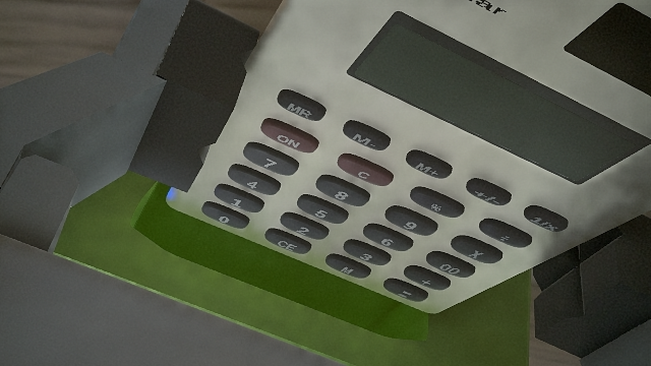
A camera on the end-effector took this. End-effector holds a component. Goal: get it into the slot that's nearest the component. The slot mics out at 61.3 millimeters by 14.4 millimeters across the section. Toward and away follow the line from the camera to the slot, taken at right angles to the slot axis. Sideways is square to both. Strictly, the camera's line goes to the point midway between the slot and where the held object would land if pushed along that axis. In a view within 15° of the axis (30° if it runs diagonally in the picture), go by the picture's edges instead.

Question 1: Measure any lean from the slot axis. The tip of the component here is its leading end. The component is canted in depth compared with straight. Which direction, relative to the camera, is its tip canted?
Away from the camera
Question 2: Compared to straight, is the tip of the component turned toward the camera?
No
